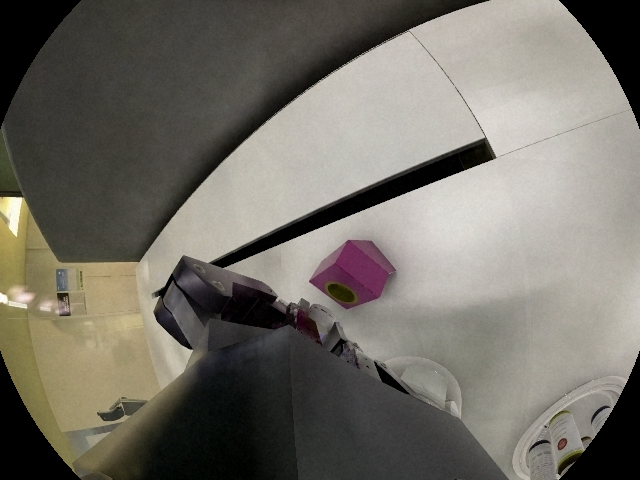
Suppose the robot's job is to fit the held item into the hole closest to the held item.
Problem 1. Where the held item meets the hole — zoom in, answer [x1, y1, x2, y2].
[280, 250, 380, 350]
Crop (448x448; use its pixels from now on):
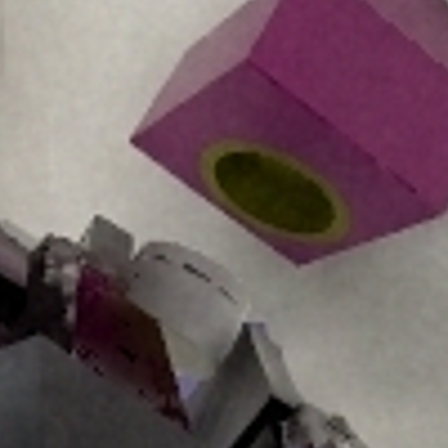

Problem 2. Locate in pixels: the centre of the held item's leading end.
(193, 278)

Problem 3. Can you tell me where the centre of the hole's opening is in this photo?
(273, 194)

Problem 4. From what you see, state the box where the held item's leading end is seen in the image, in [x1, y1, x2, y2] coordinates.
[139, 240, 250, 313]

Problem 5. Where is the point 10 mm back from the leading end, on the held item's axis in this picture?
(165, 326)

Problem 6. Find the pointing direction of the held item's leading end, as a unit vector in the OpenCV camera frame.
[0.46, -0.64, 0.61]

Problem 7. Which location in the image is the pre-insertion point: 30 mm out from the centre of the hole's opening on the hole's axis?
(195, 339)

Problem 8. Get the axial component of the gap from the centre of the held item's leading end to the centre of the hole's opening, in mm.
20.2

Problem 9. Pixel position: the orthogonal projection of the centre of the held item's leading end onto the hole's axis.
(222, 290)

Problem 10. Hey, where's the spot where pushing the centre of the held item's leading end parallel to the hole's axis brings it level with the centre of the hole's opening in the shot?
(245, 184)

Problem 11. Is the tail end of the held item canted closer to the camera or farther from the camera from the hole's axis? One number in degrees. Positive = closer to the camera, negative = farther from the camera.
1

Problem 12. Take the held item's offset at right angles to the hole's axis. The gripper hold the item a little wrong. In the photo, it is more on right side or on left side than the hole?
Left side
